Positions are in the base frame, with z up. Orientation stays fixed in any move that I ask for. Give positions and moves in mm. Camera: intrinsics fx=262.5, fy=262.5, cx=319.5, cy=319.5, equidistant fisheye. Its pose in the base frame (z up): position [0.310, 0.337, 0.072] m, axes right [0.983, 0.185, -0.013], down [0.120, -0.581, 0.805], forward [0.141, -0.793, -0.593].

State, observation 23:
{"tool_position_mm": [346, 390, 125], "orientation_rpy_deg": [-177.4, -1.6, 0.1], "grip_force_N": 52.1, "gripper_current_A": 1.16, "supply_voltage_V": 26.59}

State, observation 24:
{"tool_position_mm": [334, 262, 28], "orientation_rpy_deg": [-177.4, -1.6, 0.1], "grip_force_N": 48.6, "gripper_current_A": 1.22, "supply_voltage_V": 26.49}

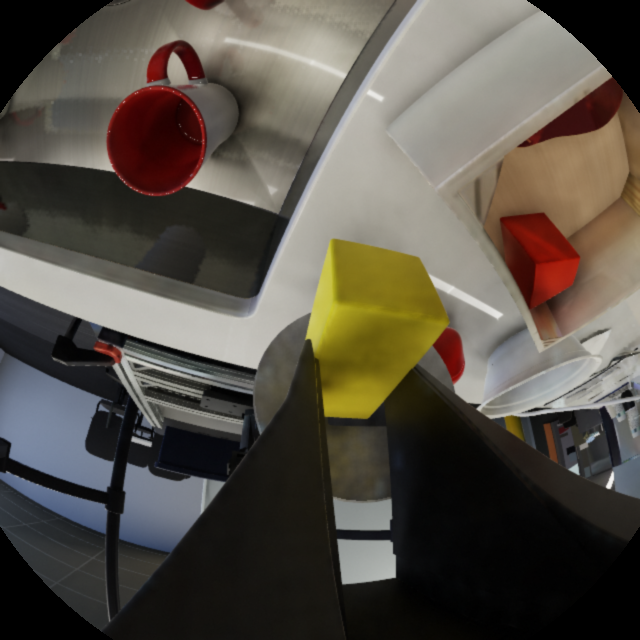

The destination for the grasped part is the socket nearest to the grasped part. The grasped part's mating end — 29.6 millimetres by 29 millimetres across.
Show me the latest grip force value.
48.6 N

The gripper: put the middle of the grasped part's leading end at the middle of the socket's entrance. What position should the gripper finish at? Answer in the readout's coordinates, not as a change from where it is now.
[349, 258, 28]

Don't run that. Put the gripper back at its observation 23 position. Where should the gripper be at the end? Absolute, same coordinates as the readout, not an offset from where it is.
[346, 390, 125]
